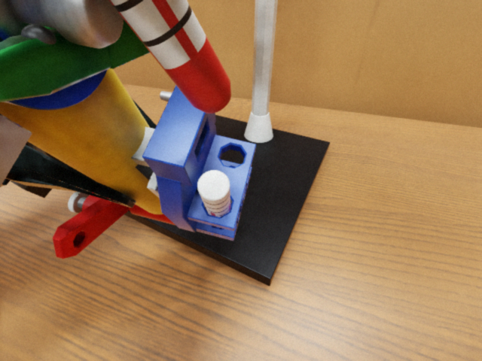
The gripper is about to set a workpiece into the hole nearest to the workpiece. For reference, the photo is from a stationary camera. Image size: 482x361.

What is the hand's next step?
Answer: Tilt the workpiece's back end 24° right and 10° towards the camera, pivoting on its leading end. Move the workpiece 3.4 mm right and 9.4 mm away from the camera. Then push it straight in.
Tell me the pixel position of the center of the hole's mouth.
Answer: (232, 155)
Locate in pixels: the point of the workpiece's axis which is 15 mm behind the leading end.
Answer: (170, 32)
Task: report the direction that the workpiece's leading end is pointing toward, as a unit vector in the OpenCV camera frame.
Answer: [0.40, 0.45, 0.80]
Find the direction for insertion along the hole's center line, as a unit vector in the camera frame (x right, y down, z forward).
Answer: [-0.03, 0.37, 0.93]
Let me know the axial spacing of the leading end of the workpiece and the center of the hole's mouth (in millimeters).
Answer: 41.8 mm
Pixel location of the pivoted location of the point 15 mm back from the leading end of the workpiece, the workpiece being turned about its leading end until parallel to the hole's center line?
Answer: (210, 32)
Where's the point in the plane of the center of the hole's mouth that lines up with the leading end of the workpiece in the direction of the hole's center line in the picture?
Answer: (224, 177)
